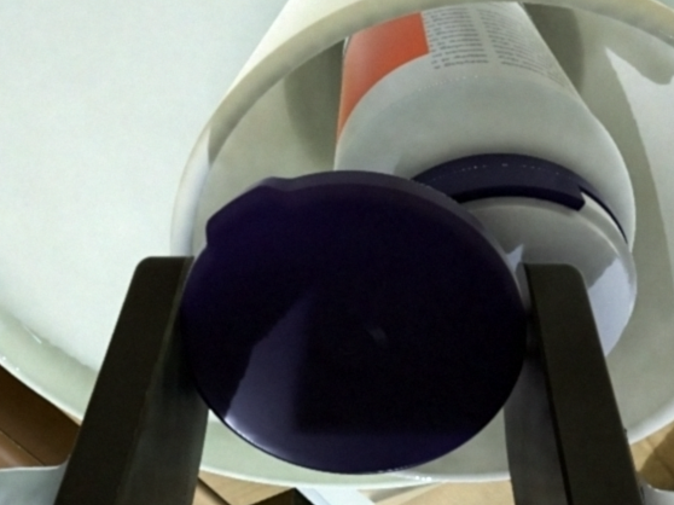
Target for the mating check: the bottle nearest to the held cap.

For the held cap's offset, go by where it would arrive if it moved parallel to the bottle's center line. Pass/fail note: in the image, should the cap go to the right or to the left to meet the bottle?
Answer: To the right
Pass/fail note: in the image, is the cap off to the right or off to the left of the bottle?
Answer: Off to the left
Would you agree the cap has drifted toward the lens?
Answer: Yes
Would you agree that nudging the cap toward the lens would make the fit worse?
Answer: Yes
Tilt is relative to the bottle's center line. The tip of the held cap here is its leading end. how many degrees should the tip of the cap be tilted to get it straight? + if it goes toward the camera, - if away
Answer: +7°
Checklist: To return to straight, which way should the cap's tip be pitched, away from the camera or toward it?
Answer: The tip should be pitched 7° toward the camera.
